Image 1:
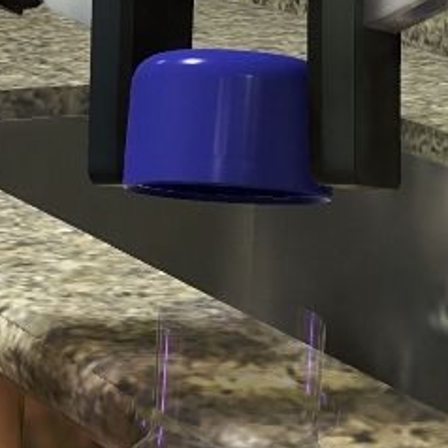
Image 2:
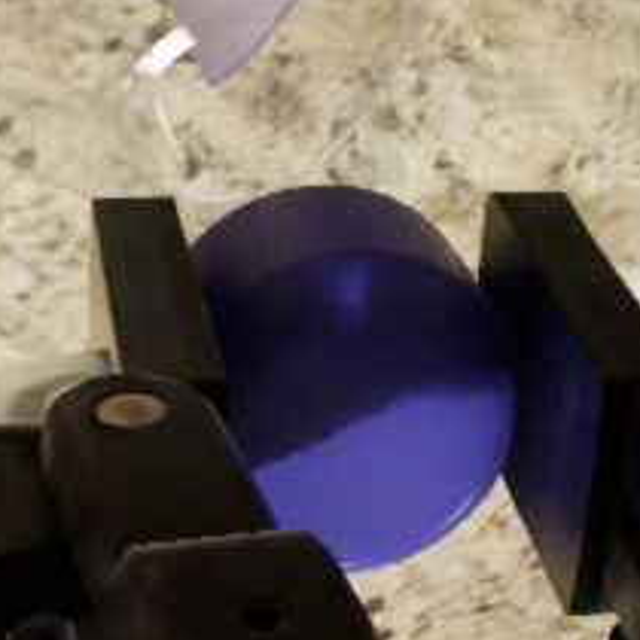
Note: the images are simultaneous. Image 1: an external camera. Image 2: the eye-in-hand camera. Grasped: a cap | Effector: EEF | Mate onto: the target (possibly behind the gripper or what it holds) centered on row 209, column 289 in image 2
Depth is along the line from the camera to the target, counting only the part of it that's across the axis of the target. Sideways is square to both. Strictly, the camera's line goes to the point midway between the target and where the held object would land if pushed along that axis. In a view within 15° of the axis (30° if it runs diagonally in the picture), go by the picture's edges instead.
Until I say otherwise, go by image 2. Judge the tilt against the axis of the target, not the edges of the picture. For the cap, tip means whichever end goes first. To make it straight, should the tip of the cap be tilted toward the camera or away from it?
The tip should be tilted 18° toward the camera.
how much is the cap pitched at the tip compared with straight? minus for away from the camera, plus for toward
-18°
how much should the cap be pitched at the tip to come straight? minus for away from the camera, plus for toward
+18°
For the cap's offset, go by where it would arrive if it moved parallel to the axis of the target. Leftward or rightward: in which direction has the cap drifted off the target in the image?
Leftward
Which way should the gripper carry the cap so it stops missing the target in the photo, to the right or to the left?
It should carry it to the right.
